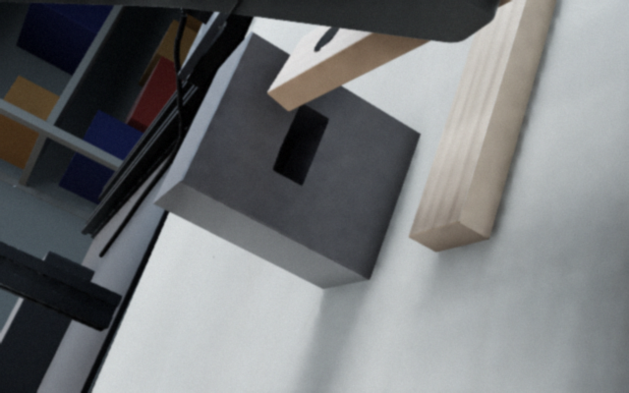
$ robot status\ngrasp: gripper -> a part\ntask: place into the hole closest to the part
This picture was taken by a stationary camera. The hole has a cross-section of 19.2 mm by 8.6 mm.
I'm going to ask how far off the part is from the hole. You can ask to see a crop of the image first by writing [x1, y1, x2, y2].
[100, 0, 440, 340]
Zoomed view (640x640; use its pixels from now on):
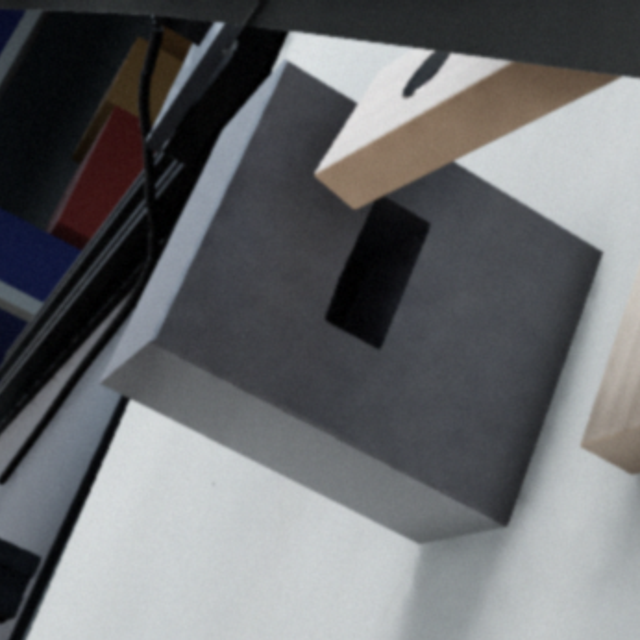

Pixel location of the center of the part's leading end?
(366, 139)

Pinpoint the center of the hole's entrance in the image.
(378, 270)

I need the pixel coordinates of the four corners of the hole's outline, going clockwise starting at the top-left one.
(376, 191), (431, 224), (380, 350), (322, 318)

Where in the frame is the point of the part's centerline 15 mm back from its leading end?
(436, 99)

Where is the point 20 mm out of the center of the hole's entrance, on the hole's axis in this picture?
(449, 224)

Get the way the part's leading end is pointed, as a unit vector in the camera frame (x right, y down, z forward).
[-0.53, 0.15, 0.83]

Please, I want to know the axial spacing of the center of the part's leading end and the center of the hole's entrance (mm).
13.5 mm

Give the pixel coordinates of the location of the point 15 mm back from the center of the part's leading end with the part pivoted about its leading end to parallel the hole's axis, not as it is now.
(421, 91)

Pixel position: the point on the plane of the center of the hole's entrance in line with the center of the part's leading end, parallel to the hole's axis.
(324, 176)

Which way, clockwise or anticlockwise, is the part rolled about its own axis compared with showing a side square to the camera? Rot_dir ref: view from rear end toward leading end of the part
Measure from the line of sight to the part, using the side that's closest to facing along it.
Anticlockwise

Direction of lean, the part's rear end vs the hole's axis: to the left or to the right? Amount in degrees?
Right, 7 degrees

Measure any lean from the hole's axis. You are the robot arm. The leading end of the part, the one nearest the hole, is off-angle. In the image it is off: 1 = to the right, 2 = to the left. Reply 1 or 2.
2

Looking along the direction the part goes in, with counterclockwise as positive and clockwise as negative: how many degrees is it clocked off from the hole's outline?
-8°

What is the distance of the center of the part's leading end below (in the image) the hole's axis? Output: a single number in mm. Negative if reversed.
-11.4

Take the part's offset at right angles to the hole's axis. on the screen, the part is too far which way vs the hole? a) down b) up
b

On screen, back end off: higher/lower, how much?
Lower, 2°

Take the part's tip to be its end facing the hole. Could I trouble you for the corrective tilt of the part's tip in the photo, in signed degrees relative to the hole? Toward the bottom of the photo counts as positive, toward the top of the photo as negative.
+2°

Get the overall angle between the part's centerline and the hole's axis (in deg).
7 degrees
